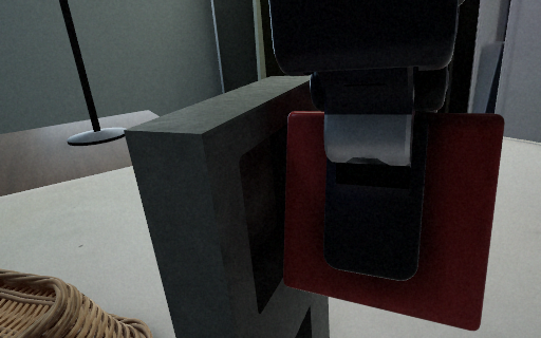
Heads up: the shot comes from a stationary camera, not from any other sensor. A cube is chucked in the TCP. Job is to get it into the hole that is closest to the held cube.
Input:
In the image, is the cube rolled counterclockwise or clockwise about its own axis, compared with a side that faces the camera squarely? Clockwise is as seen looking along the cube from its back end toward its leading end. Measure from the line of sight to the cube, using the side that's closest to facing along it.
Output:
counterclockwise
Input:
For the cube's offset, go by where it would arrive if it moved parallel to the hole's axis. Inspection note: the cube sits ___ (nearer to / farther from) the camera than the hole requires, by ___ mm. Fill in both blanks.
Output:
Farther from, 6 mm
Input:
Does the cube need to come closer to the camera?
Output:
Yes.
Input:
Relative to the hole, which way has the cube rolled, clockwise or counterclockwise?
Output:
clockwise
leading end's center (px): (311, 187)
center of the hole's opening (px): (284, 203)
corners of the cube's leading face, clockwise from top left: (285, 111), (334, 113), (328, 236), (281, 287)
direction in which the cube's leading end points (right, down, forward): [-0.90, -0.08, 0.42]
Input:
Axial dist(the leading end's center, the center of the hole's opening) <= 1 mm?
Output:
no
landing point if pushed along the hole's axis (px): (293, 185)
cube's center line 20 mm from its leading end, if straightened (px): (372, 193)
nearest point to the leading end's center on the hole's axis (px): (304, 206)
